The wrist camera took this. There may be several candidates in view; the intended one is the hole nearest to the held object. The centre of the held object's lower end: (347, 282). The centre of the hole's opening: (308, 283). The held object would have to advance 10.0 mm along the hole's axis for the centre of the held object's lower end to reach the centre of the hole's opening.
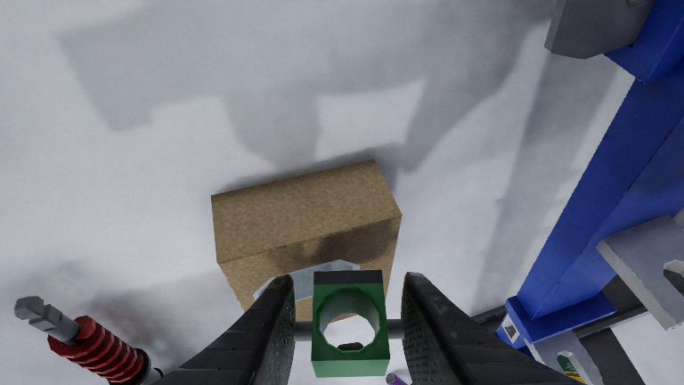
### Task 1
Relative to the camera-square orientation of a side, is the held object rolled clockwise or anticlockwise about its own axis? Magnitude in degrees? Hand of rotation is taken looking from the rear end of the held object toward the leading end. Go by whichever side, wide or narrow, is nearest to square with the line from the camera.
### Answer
1° clockwise

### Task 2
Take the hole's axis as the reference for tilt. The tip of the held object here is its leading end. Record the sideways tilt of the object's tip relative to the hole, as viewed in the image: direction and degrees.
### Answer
Right, 16°

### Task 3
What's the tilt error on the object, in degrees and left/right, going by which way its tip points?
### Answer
16° right

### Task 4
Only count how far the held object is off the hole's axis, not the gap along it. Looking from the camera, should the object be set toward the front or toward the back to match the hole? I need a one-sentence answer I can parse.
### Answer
It should be set toward the back.

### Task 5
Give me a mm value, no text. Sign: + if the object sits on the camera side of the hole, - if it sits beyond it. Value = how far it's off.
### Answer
12

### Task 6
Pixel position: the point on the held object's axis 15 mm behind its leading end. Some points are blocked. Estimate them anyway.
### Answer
(349, 327)

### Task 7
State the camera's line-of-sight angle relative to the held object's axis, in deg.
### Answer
65

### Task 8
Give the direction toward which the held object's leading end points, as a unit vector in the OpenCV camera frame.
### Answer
[-0.02, -0.78, 0.62]

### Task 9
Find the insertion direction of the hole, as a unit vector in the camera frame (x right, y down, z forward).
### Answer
[-0.28, -0.74, 0.61]

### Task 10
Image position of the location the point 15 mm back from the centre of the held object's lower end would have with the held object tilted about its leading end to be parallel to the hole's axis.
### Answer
(361, 324)

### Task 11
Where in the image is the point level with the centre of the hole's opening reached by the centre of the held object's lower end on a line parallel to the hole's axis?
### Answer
(339, 258)
